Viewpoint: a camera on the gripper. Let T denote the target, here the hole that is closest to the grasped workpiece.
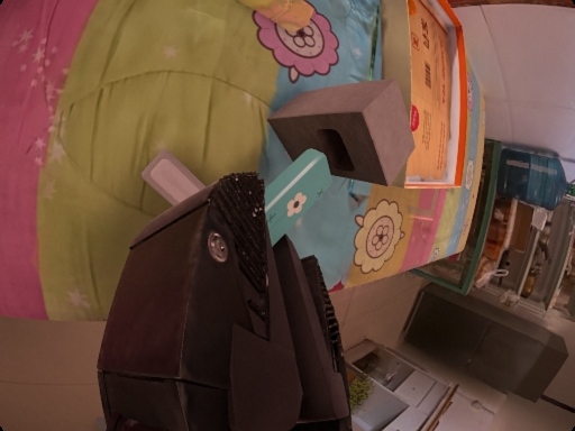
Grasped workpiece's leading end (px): [322, 164]
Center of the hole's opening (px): [335, 150]
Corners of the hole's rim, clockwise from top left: [314, 129], [337, 129], [356, 172], [334, 168]
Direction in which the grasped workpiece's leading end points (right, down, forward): [0.68, -0.70, 0.23]
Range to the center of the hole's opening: 13.2 cm
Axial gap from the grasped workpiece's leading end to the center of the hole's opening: 11.8 mm
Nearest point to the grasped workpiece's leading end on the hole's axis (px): [322, 164]
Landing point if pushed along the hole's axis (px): [335, 151]

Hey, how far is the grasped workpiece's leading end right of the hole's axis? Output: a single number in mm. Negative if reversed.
0.1

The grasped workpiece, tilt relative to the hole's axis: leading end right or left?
Right

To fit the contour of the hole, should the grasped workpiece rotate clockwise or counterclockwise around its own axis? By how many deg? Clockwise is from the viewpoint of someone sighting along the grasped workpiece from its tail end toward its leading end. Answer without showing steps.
16° counterclockwise

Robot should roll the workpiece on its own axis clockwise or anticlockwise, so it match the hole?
anticlockwise

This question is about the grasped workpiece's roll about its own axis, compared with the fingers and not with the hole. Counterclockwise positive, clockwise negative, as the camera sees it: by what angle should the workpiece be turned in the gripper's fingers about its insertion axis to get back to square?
12°

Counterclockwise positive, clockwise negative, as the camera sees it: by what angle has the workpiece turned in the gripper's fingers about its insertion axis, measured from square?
-12°
